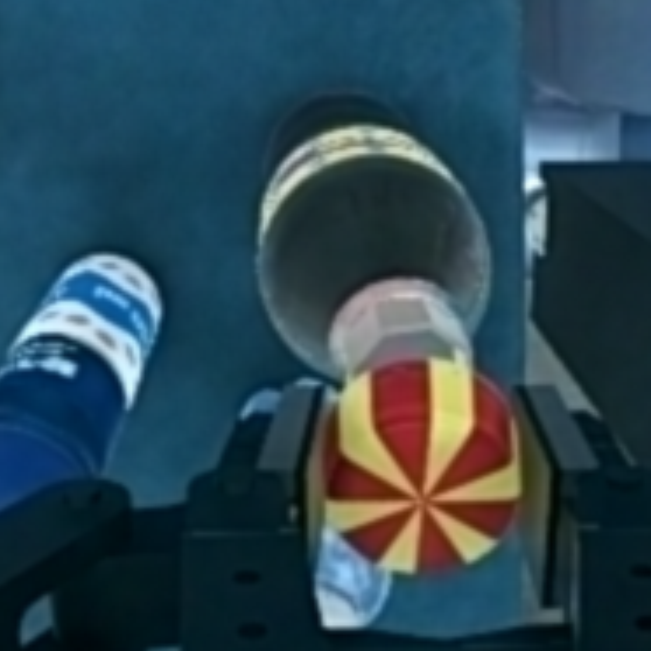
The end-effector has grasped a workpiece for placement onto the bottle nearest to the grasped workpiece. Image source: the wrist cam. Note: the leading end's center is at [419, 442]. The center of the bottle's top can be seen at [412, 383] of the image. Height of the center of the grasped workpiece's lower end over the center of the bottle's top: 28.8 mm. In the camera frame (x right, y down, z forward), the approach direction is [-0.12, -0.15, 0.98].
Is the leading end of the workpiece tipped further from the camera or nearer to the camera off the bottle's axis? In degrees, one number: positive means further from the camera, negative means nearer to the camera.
0

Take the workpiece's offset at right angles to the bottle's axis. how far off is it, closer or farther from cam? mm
closer, 2.6 mm

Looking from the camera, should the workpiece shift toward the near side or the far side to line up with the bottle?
Far side
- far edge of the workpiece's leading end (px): [443, 517]
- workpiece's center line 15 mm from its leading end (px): [422, 490]
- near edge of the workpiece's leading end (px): [393, 360]
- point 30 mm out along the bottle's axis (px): [435, 455]
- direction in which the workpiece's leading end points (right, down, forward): [-0.01, -0.19, 0.98]
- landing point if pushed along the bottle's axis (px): [399, 374]
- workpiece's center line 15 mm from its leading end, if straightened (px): [433, 487]
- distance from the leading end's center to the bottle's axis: 3.2 mm
